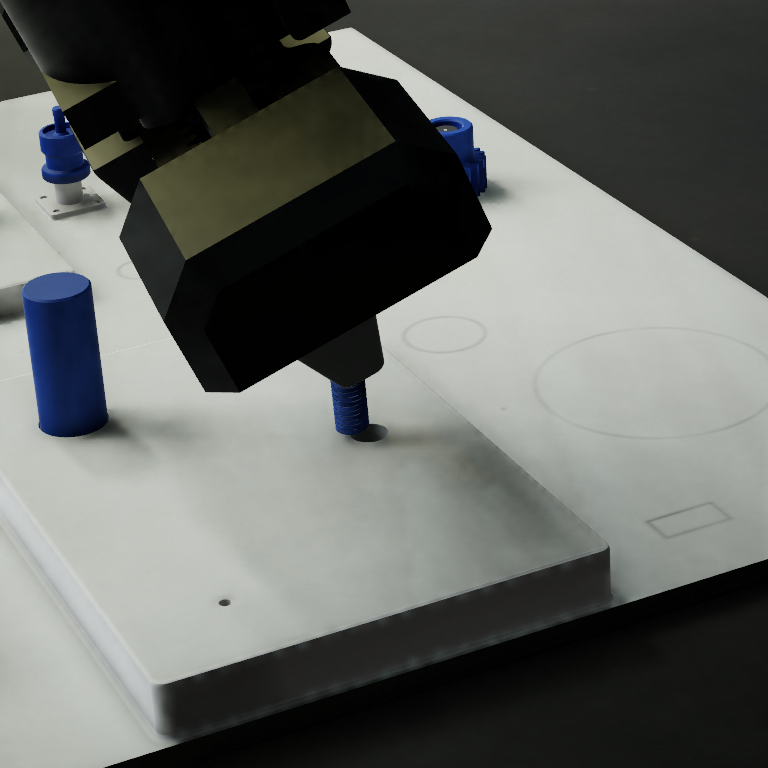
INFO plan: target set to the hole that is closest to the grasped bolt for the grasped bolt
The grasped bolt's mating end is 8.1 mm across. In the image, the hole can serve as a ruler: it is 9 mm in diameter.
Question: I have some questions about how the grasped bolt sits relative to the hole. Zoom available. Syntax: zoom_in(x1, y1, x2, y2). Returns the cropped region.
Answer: zoom_in(270, 350, 390, 470)
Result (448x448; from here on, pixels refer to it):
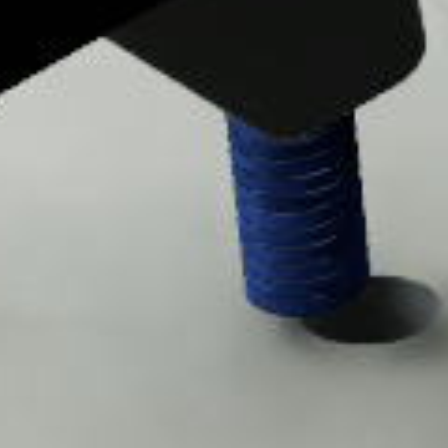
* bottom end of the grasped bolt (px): [307, 281]
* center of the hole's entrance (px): [371, 308]
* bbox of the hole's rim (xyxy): [301, 275, 443, 341]
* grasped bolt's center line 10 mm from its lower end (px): [293, 149]
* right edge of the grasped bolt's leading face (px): [372, 275]
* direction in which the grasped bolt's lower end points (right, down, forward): [0.08, 0.83, 0.55]
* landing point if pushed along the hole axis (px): [309, 311]
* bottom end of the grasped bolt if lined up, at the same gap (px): [369, 279]

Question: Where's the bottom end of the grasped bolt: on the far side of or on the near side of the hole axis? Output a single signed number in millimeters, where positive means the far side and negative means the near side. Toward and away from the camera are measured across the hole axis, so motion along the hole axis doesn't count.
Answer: 0

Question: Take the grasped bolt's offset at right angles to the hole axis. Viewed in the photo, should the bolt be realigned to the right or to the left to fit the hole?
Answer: Right

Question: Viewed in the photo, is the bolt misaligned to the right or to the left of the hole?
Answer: Left

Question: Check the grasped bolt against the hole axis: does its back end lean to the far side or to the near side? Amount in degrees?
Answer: 6.3° to the near side

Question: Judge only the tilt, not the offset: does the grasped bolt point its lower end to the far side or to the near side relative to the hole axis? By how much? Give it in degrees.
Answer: 6.3° to the far side
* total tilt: 6.4°
